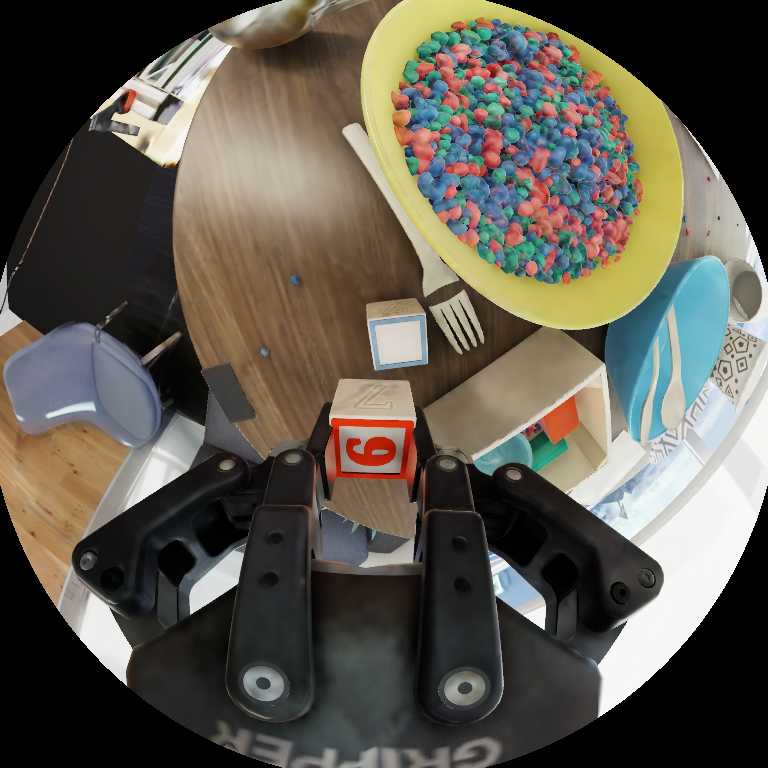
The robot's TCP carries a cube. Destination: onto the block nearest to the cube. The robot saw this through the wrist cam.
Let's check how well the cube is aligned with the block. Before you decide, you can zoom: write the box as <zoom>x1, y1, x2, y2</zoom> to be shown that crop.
<zoom>220, 250, 490, 520</zoom>
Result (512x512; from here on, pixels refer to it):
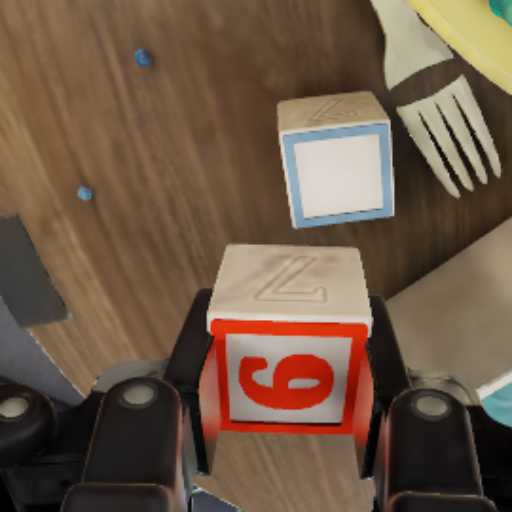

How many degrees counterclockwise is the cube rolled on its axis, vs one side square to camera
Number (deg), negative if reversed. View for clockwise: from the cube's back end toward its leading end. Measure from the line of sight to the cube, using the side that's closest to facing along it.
0

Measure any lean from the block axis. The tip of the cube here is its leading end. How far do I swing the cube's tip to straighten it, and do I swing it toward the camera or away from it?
6°, toward the camera

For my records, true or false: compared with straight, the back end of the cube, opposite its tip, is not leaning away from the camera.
True

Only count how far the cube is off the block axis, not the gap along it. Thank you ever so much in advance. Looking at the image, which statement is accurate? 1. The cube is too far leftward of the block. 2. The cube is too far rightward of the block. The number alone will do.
1

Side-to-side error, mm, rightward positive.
-17.8 mm

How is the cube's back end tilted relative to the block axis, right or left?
left

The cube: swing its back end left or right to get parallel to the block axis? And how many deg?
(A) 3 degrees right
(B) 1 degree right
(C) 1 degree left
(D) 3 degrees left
A

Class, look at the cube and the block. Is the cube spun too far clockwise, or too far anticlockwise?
clockwise

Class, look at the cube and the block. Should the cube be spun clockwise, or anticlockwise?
anticlockwise

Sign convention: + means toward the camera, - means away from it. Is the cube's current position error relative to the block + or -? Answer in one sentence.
The error is -.

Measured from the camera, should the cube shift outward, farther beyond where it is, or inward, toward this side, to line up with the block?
Inward
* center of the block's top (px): (340, 177)
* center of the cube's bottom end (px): (290, 300)
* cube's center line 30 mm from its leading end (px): (287, 383)
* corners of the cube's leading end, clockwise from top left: (225, 242), (358, 246), (348, 351), (230, 347)
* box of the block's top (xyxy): [281, 122, 393, 229]
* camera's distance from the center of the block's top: 14.2 cm
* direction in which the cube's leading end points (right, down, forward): [-0.02, -0.46, 0.89]
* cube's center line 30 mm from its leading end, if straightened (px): (297, 394)
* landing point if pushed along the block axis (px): (286, 236)
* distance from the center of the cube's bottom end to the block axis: 23.7 mm
